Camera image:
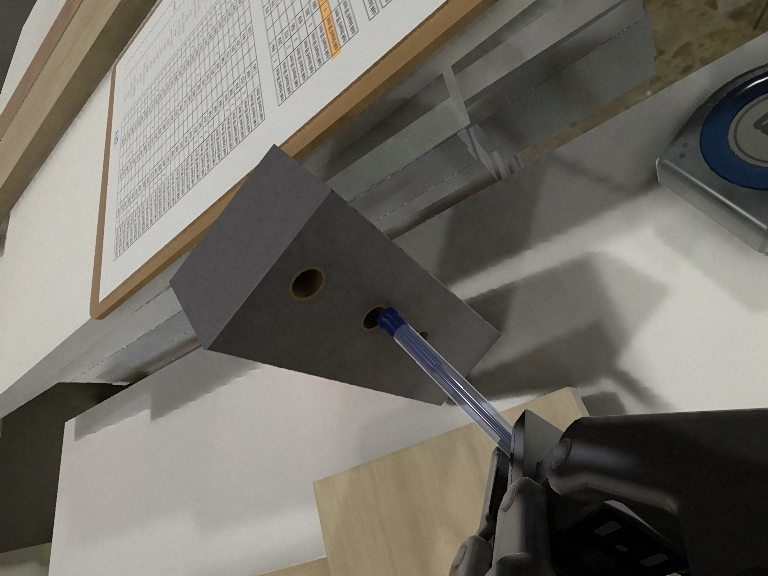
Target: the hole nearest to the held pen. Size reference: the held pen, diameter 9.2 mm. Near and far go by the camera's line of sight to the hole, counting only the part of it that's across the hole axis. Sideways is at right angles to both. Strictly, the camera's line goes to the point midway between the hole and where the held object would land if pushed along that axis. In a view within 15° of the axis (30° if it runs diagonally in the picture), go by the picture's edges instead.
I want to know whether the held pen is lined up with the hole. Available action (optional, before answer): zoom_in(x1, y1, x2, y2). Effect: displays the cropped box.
zoom_in(340, 280, 440, 380)
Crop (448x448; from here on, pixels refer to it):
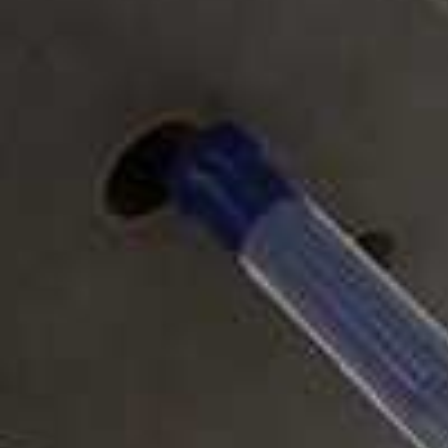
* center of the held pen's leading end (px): x=207, y=163
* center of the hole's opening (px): x=155, y=169
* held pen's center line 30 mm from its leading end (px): x=434, y=391
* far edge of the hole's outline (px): x=179, y=193
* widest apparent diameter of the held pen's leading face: 101 px
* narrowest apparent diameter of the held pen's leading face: 56 px
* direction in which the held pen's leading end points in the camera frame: [-0.58, -0.55, 0.60]
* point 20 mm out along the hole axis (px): x=300, y=317
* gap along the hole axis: 1.2 mm
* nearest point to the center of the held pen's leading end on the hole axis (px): x=163, y=177
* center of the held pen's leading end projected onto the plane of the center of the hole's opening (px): x=199, y=155
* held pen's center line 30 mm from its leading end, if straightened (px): x=436, y=391
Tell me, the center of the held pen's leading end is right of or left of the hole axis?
right
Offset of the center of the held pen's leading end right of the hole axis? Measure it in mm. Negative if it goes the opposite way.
3.6
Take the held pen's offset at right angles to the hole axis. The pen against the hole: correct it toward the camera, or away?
toward the camera
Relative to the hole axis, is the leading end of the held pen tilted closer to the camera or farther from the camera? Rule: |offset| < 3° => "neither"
neither
